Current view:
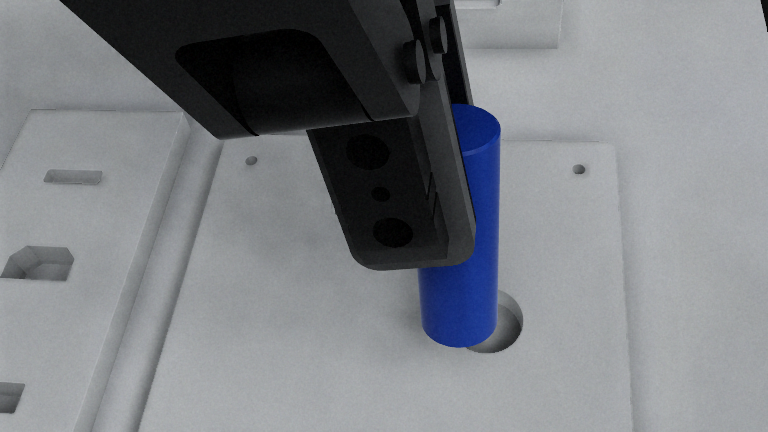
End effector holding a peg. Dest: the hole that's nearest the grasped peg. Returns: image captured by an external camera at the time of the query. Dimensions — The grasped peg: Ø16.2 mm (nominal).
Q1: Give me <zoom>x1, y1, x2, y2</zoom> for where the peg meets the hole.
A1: <zoom>340, 202, 570, 432</zoom>
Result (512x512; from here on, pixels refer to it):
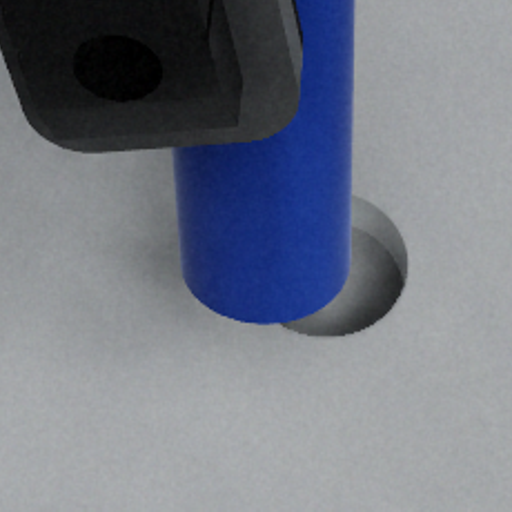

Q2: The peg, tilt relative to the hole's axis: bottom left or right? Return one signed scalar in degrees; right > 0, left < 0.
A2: -1

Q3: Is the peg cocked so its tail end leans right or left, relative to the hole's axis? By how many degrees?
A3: 1° right

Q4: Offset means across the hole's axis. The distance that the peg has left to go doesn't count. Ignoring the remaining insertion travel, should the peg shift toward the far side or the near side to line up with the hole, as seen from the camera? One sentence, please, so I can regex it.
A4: It should shift toward the far side.

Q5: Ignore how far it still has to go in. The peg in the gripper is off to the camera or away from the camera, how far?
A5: To the camera, 9 mm.

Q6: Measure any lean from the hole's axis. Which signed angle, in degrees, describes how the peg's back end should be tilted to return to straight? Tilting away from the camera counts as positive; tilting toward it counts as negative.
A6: -15°

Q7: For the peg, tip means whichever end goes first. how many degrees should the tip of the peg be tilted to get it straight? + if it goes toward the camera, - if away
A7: -15°
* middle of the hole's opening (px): [324, 260]
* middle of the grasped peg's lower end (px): [265, 262]
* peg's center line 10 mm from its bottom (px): [262, 188]
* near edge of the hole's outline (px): [327, 336]
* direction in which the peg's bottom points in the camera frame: [0.08, 0.76, 0.64]
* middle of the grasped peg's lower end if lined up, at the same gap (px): [324, 182]
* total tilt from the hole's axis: 15°
